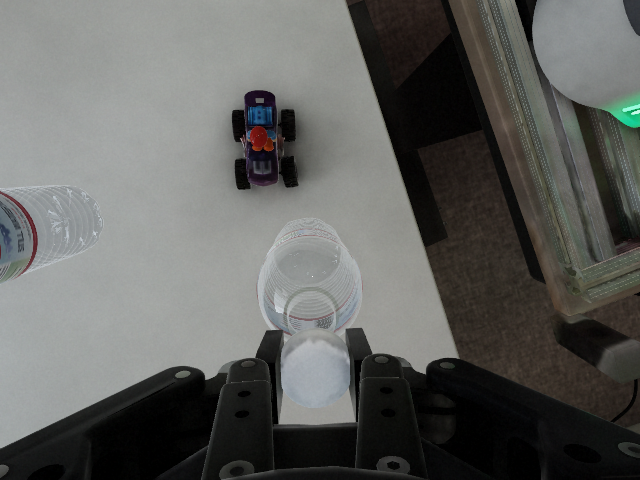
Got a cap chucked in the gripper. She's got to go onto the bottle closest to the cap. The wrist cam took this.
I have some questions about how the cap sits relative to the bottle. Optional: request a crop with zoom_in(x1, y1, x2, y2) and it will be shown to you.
zoom_in(220, 280, 380, 440)
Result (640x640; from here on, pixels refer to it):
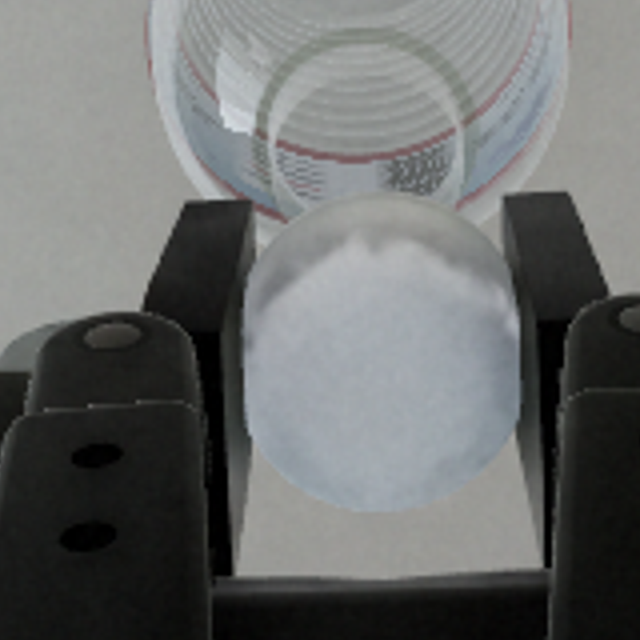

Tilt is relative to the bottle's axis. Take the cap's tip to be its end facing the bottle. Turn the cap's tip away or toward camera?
toward

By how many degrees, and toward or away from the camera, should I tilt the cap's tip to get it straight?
4 degrees, toward the camera.
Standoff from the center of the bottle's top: 0.0265 m
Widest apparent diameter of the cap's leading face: 285 px
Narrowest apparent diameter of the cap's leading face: 274 px
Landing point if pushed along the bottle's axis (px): (372, 223)
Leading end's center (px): (379, 327)
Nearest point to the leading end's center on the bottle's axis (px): (373, 264)
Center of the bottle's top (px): (367, 168)
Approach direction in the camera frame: [-0.04, -0.15, 0.99]

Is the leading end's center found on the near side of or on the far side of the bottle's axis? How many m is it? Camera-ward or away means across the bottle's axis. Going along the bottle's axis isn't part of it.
0.0067 m to the far side

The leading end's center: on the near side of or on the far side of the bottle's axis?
Far side
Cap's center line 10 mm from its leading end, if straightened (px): (383, 376)
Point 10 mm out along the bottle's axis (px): (369, 201)
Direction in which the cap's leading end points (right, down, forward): [-0.03, -0.09, 1.00]
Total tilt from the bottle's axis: 4 degrees
